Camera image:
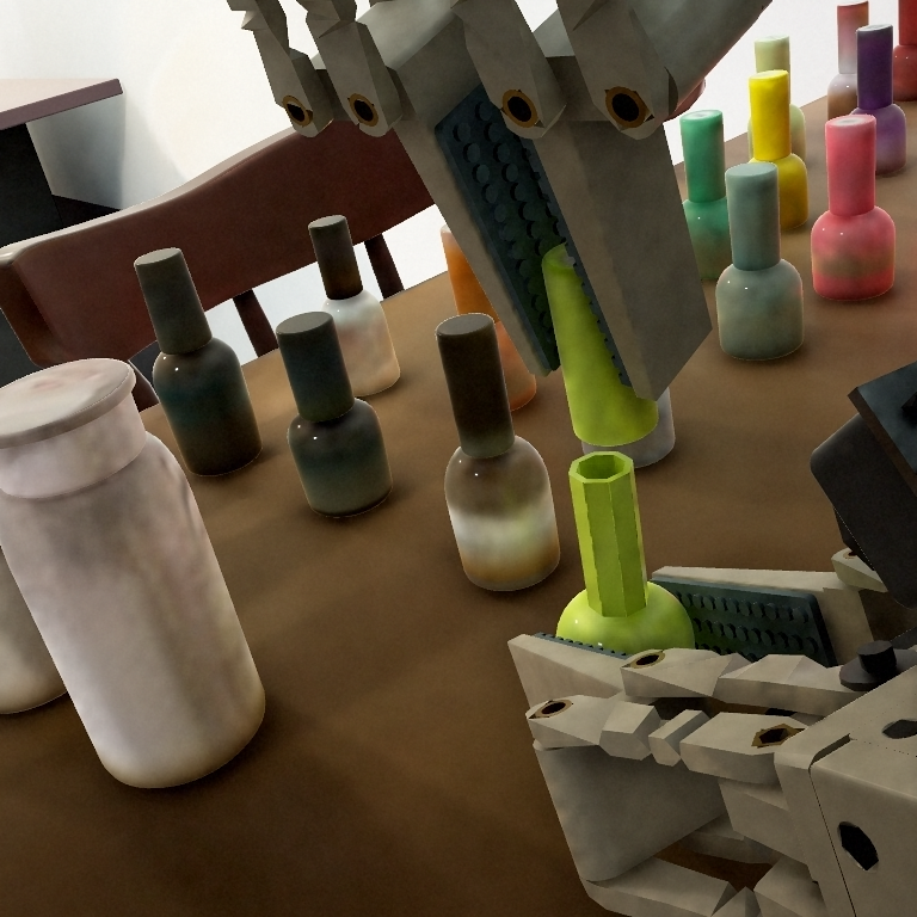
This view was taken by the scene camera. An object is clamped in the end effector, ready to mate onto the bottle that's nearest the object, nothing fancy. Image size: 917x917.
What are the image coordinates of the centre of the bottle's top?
(600, 466)
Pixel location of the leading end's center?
(616, 425)
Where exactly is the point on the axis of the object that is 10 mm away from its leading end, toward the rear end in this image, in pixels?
(609, 381)
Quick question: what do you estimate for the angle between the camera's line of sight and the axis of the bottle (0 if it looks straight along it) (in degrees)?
60
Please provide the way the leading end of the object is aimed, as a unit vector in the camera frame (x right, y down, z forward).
[0.21, 0.84, 0.49]
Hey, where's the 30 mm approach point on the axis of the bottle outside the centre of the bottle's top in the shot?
(579, 326)
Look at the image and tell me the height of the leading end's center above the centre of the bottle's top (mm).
6.4
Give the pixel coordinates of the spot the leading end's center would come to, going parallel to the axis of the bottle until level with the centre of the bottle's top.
(620, 453)
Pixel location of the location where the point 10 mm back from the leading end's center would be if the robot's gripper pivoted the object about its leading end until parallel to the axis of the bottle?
(610, 380)
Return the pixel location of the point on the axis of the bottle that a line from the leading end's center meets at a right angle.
(596, 438)
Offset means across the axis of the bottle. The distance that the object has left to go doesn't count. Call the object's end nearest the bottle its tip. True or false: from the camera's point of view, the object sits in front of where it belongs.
False
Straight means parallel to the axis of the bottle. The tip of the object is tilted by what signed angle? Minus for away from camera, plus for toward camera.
-2°
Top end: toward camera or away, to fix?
away
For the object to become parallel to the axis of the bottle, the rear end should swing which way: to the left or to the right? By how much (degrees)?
1° right
